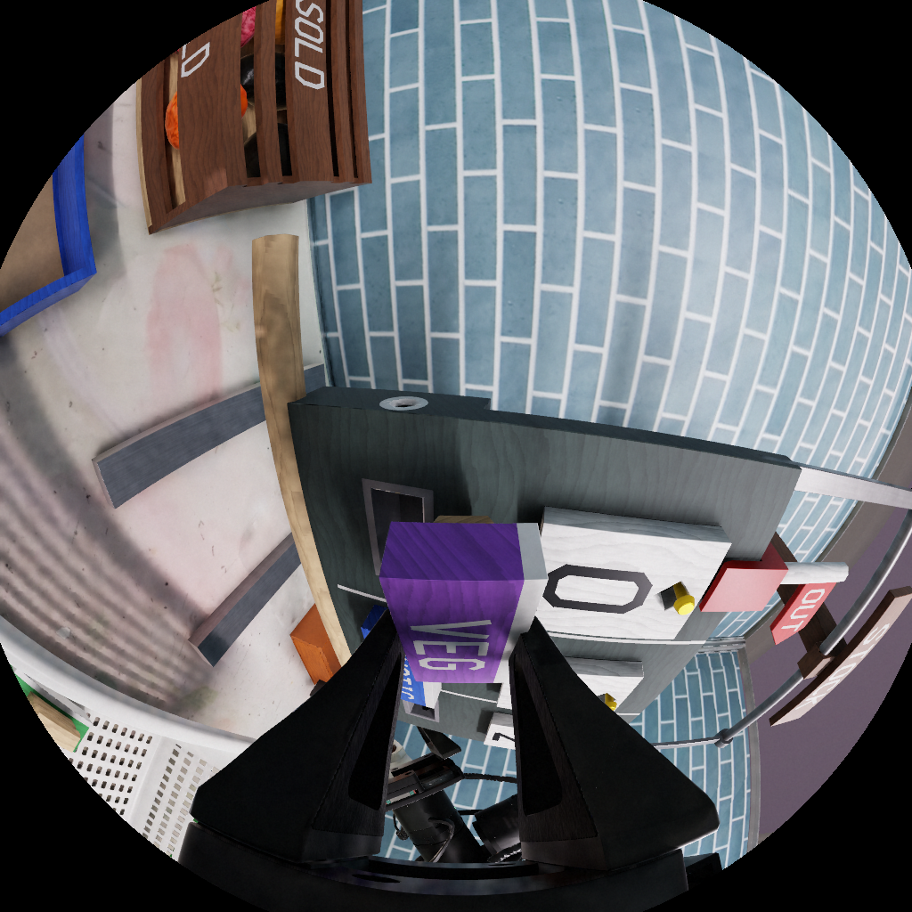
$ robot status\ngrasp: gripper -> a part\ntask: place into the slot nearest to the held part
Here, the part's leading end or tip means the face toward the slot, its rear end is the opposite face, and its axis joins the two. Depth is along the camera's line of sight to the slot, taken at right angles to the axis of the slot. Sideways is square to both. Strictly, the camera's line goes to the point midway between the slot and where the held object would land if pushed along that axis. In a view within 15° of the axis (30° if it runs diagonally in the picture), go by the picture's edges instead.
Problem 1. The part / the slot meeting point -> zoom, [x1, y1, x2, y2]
[290, 360, 640, 710]
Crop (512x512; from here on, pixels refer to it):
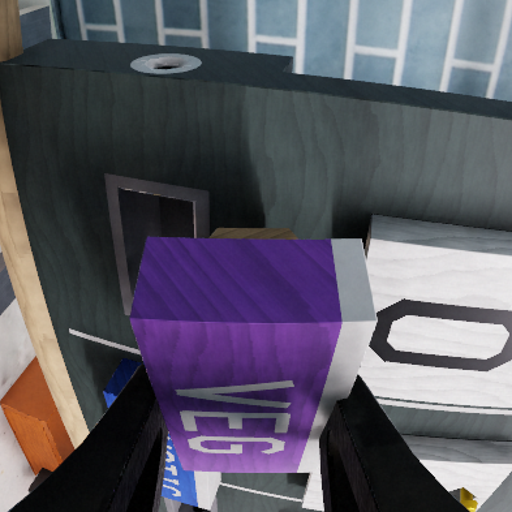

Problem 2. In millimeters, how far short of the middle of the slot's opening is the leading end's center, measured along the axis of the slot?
7.7 mm

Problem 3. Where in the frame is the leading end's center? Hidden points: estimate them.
(252, 281)

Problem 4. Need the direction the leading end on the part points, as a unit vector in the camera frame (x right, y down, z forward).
[0.02, -0.59, 0.81]

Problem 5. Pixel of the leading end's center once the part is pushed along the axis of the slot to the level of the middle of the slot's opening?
(260, 262)

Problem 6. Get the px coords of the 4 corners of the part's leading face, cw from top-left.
(214, 225), (292, 226), (282, 325), (221, 324)

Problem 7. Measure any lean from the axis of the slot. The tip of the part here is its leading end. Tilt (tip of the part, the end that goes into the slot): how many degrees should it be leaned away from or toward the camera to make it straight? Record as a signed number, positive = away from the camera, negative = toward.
5°

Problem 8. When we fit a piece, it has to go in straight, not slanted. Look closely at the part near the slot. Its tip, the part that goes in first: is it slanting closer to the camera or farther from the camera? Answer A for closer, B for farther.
A

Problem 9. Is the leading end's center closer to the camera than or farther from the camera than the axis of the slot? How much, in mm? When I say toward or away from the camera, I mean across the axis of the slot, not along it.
Closer, 16.1 mm

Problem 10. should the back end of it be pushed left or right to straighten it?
left

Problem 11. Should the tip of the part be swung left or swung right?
It should be swung right.

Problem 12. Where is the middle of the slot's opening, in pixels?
(160, 261)

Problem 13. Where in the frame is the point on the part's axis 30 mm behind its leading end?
(251, 396)
